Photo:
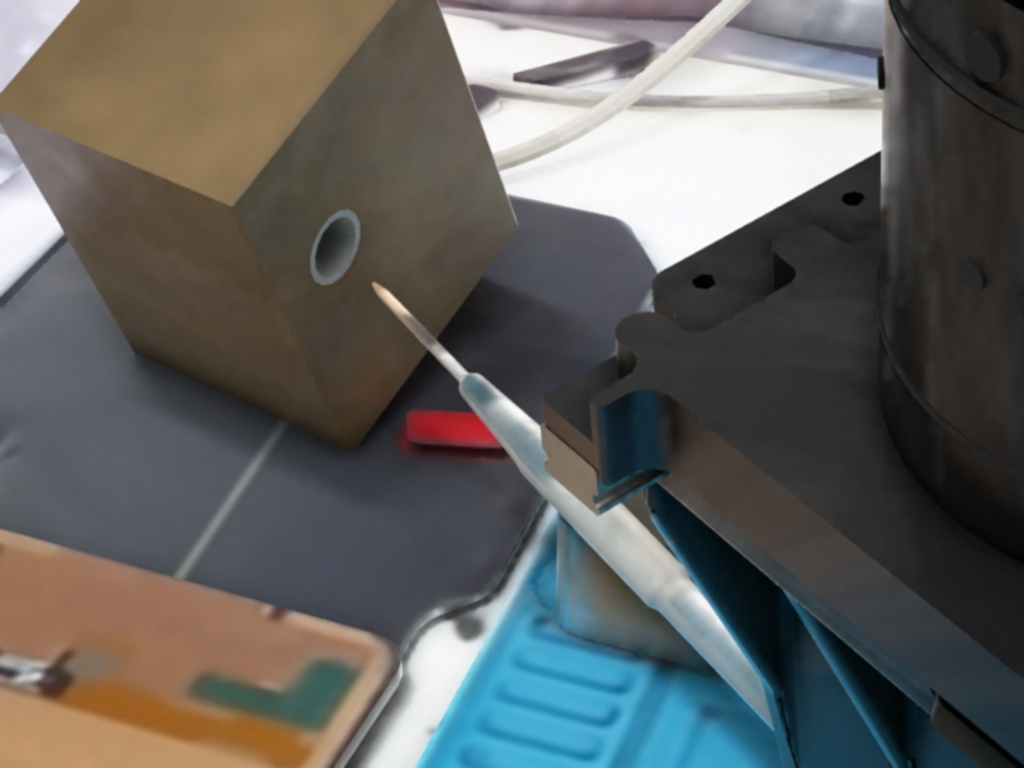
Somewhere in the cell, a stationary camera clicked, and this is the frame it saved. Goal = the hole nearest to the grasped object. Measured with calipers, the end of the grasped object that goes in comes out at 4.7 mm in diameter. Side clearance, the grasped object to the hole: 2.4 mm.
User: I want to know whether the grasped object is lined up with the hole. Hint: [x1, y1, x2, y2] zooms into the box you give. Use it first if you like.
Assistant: [250, 110, 560, 420]
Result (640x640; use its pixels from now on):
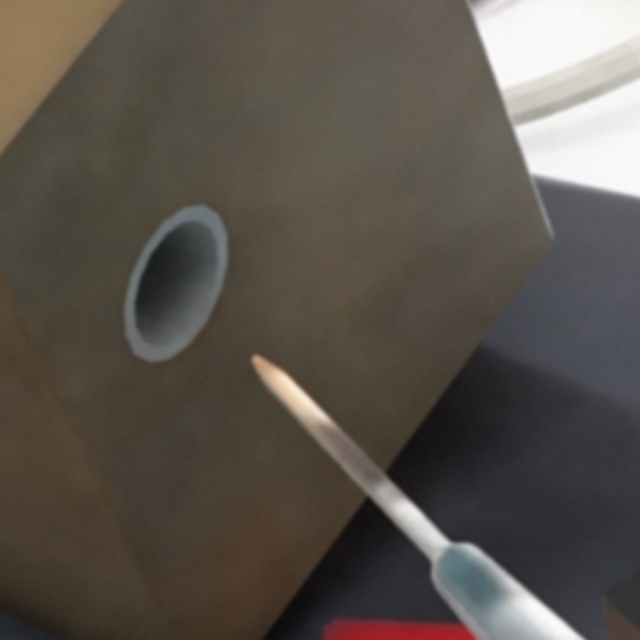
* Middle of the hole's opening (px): [176, 283]
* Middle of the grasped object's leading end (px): [254, 358]
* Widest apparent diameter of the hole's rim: 134 px
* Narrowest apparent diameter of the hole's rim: 71 px
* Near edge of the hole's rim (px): [143, 269]
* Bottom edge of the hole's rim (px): [150, 346]
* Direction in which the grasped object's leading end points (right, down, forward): [-0.59, -0.60, 0.54]
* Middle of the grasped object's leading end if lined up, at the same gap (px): [220, 302]
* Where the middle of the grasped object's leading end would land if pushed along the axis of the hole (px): [210, 339]
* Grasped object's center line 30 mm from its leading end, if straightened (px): [595, 501]
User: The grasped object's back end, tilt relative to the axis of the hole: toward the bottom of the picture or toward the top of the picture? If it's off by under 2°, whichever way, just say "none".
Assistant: Down
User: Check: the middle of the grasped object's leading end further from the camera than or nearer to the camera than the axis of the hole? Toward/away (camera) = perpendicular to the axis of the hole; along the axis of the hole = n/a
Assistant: Further
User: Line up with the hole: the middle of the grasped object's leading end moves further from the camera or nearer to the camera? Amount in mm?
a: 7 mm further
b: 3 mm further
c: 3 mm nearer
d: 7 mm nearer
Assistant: d
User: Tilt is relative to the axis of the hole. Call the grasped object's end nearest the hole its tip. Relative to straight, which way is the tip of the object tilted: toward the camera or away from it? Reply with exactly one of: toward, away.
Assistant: away
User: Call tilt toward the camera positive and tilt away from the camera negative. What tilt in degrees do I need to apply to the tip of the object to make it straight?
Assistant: +7°
